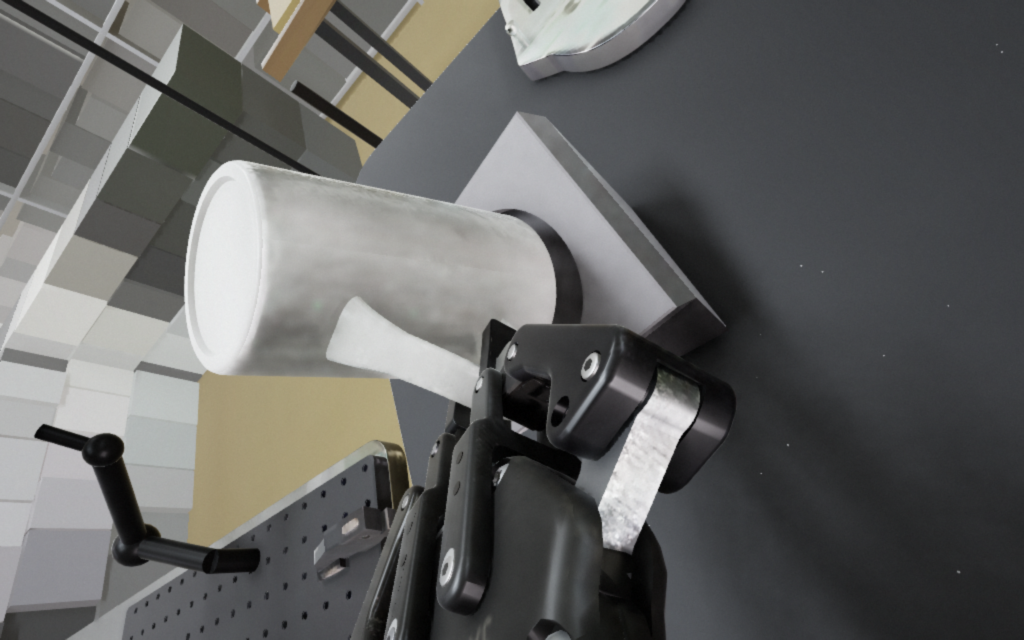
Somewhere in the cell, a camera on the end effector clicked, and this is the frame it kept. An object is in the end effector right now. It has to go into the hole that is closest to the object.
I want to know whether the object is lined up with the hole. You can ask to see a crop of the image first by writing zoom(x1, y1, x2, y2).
zoom(100, 40, 700, 640)
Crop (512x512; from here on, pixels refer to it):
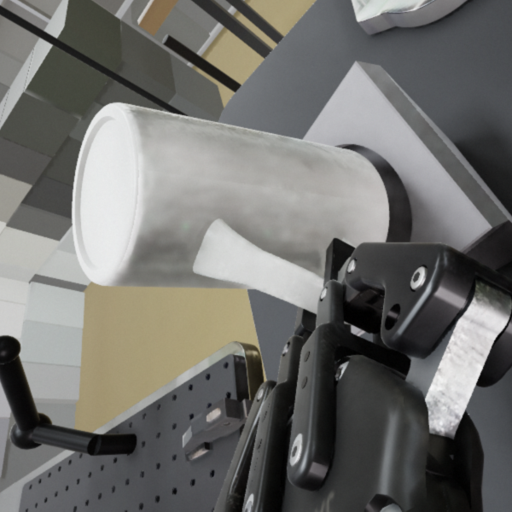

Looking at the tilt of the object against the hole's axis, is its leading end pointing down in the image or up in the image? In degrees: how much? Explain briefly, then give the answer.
Leading end at (333, 219)
50 mm back along its center line: (264, 212)
If it were straight, that would be at (270, 236)
The difference has a component of 24.6 px up in the image
At about 1.97 px/mm, that's 24.6 / 1.97 = 12.5 mm
Its rear end leans asin(12.5 / 50) = 14° that way, so its leading end points down in the image
Answer: 14° down

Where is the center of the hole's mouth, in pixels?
(350, 215)

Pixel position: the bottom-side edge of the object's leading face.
(339, 291)

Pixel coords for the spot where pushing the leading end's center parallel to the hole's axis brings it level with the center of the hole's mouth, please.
(350, 215)
